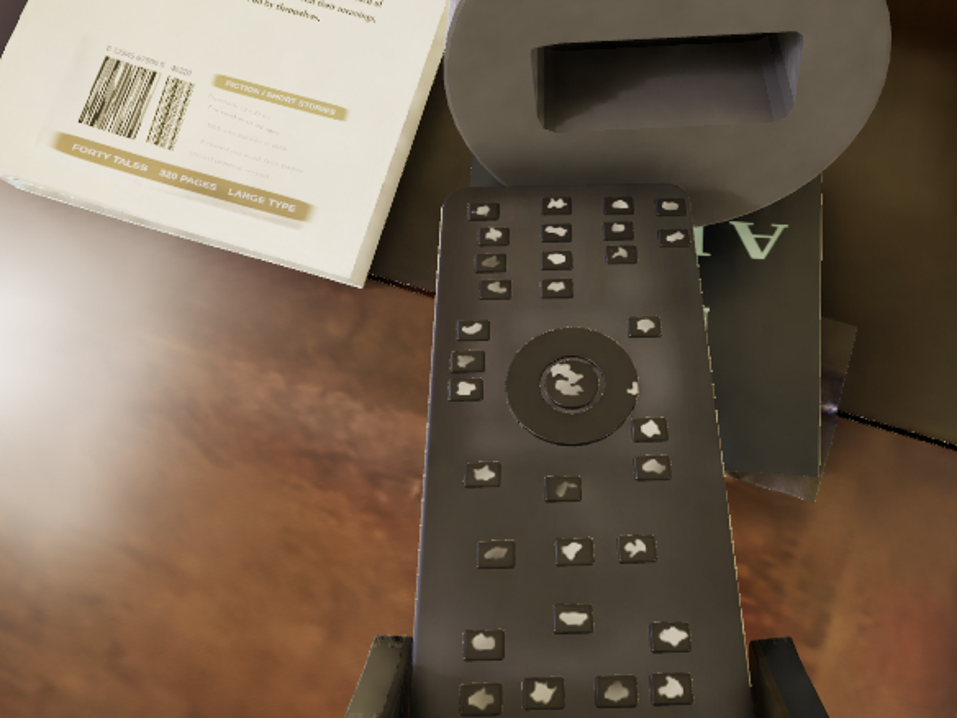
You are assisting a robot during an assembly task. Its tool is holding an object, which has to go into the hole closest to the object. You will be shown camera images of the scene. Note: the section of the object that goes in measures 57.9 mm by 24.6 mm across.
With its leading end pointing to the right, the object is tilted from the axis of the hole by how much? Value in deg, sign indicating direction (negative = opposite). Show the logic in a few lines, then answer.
Leading end at [566, 212]
50 mm back along its center line: [571, 394]
If it were straight, that would be at [568, 385]
The difference has a component of 1.2 px to the right
At about 4.7 px/mm, that's 1.2 / 4.7 = 0.3 mm
Its tail end leans asin(0.3 / 50) = 0° that way
Answer: 0

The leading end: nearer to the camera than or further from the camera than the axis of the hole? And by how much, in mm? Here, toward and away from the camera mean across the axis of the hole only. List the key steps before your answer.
Leading end at [566, 212], hole at [665, 84]
Gap along the axis ≈ 6.6 mm
Pushed straight in, it lands at [565, 193]
Its miss has a component of 101.4 px further from the camera
Scale that way ≈ 3.14 px/mm
Offset = 101.4 / 3.14 = 32.3 mm
Answer: Further, 32.3 mm

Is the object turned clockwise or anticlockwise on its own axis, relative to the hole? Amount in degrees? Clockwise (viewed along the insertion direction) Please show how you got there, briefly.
Across its leading end, its midline runs from [455, 215] to [676, 210]
Matched to the hole, that would run from [456, 218] to [676, 206]
So it's rolled about 3° clockwise
Answer: Clockwise, 3°

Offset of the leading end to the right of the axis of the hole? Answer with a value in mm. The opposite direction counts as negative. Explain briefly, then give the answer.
Leading end at [566, 212], hole at [665, 84]
Gap along the axis ≈ 6.6 mm
Pushed straight in, it lands at [565, 193]
Its miss has a component of 106.3 px to the left
Scale that way ≈ 4.25 px/mm
Offset = 106.3 / 4.25 = 25.0 mm
Answer: -25.0

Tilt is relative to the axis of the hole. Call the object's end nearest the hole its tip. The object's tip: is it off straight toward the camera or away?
Toward, by 4°.

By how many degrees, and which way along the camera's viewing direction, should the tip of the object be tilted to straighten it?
4° away from the camera

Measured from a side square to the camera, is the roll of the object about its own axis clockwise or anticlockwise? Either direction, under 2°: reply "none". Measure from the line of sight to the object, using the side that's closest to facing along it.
none

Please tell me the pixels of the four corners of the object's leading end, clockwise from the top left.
[451, 184], [679, 179], [672, 238], [460, 243]

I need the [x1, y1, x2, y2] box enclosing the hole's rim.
[529, 30, 805, 133]

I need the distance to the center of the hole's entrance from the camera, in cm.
22.7 cm

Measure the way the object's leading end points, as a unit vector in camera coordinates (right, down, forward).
[-0.03, -0.80, 0.60]
